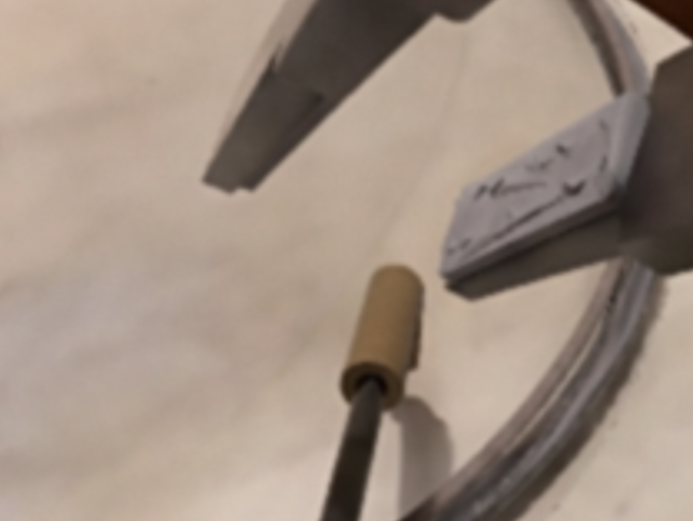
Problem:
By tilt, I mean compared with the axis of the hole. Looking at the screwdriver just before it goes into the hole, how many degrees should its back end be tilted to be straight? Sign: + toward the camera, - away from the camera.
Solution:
-7°
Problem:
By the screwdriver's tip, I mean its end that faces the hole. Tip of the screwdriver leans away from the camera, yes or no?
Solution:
Yes
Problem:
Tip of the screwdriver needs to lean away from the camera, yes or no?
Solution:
No
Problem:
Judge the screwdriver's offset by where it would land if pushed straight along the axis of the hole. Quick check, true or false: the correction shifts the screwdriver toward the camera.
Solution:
False
